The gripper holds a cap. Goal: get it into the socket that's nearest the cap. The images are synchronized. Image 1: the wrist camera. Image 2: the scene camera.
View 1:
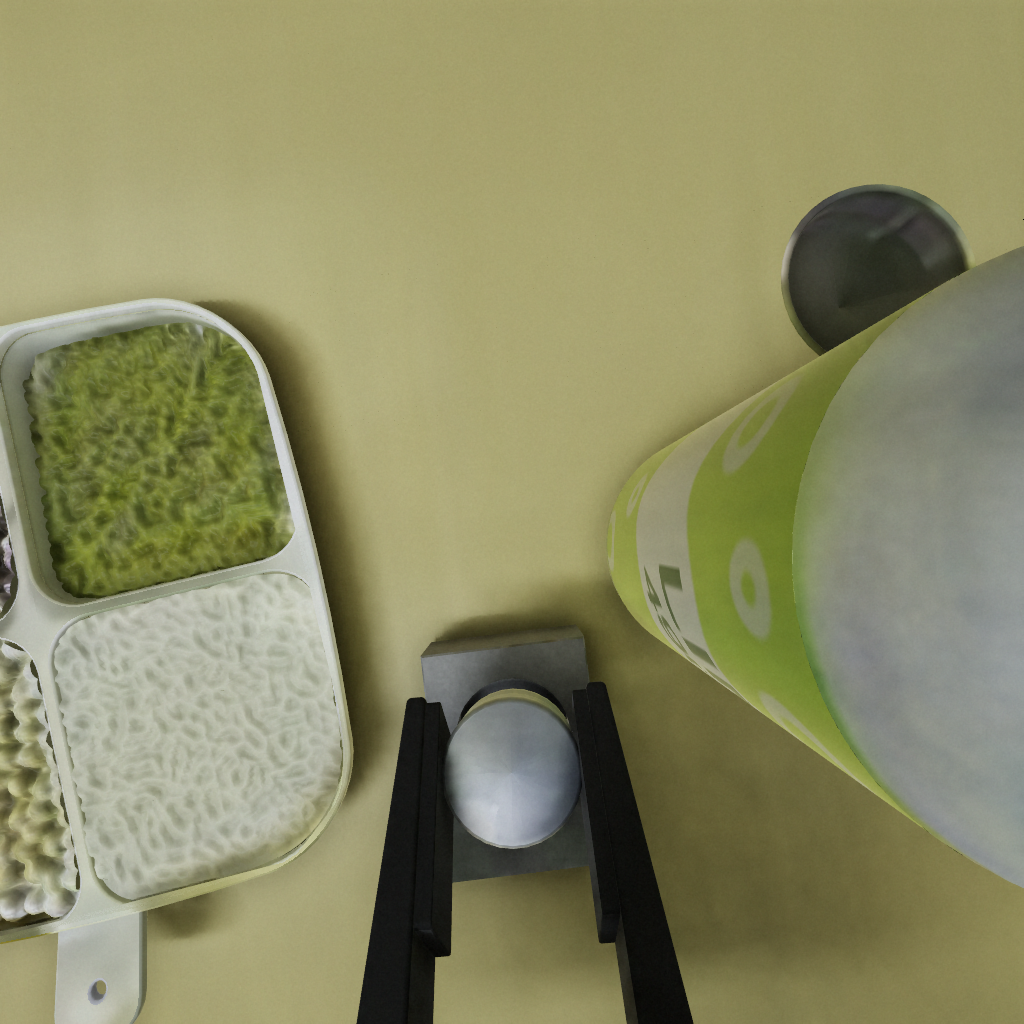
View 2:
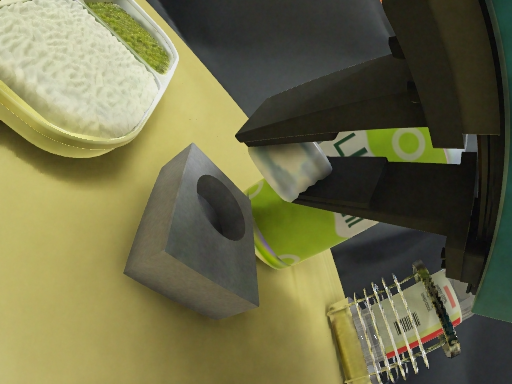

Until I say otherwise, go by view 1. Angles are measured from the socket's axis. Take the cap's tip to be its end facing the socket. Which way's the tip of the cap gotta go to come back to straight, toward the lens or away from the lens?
Toward
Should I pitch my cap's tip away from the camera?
No.
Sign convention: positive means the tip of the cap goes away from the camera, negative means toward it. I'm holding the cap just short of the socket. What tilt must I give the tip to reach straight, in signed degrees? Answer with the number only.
-9
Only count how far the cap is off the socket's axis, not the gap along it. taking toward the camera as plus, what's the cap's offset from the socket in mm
+4 mm
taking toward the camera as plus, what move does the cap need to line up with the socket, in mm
-4 mm
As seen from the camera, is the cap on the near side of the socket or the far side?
near
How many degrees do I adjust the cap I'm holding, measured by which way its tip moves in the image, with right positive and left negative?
-2°
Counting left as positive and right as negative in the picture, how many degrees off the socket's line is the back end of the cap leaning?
2°
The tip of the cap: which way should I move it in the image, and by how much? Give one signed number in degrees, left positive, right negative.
2°
